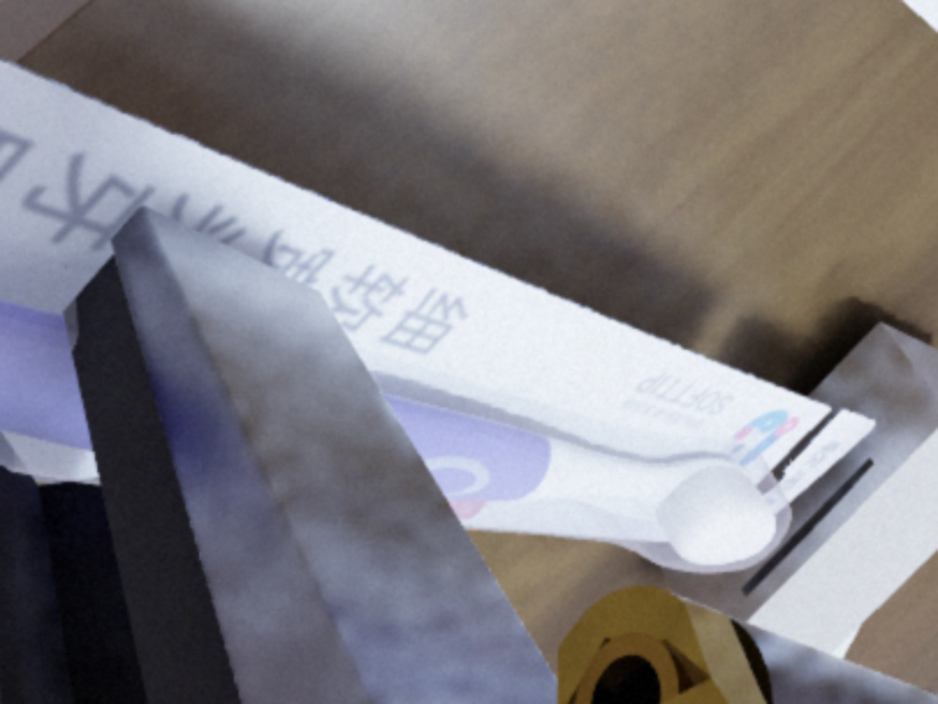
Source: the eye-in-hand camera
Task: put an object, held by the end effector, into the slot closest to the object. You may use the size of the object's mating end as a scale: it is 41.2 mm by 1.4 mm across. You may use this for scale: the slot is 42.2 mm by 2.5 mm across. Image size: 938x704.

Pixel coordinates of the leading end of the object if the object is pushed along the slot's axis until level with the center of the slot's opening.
(817, 486)
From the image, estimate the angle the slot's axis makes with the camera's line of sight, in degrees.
37 deg
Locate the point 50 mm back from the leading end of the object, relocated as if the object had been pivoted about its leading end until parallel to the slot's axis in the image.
(655, 435)
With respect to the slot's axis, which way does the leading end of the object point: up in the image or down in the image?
up
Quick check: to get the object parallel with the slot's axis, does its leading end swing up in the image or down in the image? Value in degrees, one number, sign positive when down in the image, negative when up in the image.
+2
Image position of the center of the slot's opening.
(807, 528)
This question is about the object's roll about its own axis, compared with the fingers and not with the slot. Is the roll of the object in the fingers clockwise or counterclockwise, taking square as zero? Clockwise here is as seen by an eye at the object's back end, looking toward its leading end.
clockwise
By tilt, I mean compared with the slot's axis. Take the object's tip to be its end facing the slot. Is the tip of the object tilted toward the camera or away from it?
away
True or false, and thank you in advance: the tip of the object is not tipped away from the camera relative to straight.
False
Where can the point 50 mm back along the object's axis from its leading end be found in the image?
(707, 459)
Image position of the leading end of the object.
(808, 483)
